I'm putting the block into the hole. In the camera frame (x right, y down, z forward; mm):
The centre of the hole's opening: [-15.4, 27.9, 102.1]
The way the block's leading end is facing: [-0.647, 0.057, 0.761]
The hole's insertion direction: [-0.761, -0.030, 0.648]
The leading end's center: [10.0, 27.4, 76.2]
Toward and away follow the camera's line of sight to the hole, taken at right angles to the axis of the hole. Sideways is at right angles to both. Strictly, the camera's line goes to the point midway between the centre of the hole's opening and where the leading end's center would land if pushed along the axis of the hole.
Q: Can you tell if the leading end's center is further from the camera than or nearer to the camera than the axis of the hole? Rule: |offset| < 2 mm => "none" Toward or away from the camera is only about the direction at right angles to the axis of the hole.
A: nearer
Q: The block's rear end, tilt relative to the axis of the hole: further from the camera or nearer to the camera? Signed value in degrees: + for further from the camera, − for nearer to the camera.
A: -10
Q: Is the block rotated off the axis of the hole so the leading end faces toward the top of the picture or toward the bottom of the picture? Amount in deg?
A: 1 degree down
